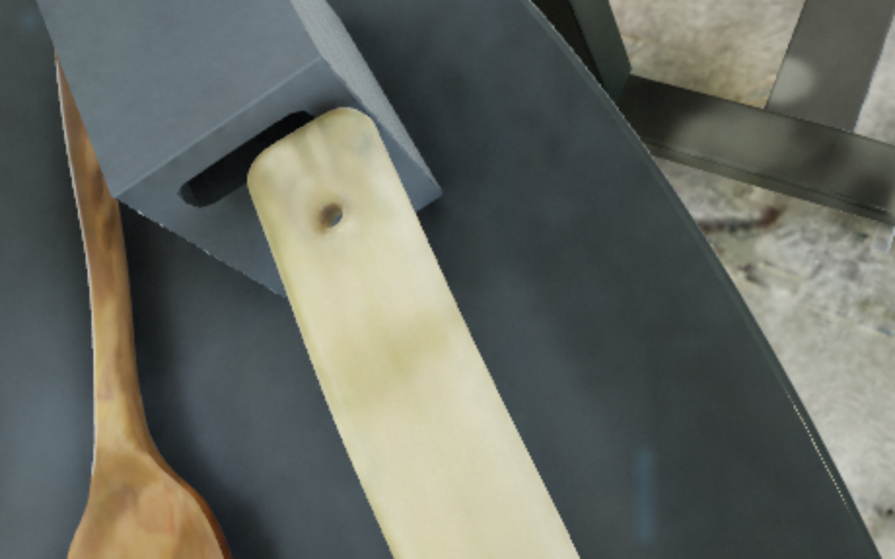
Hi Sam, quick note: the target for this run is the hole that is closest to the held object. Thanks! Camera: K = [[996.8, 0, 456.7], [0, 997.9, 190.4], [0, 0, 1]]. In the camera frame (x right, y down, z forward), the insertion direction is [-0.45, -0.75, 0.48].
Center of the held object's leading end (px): [302, 133]
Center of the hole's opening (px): [250, 160]
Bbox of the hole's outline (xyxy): [178, 111, 320, 207]
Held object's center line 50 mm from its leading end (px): [411, 381]
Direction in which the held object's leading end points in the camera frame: [-0.40, -0.78, 0.47]
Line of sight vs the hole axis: 54.5°
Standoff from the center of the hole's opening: 0.0025 m
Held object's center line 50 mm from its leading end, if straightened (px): [427, 371]
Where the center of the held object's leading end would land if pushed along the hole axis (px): [297, 123]
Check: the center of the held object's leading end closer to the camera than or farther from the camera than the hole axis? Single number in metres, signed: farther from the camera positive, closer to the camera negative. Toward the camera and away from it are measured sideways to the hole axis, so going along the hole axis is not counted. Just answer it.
-0.0038
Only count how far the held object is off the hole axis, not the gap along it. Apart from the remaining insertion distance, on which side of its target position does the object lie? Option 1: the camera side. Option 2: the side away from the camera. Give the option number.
1
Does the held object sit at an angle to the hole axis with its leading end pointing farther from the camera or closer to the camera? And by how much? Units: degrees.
Closer, 0.6°
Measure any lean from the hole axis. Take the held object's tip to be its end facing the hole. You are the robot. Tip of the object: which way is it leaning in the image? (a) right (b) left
a
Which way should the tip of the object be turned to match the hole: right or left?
Left
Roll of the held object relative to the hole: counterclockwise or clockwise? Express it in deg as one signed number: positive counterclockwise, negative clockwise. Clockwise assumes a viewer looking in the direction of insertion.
-1.0
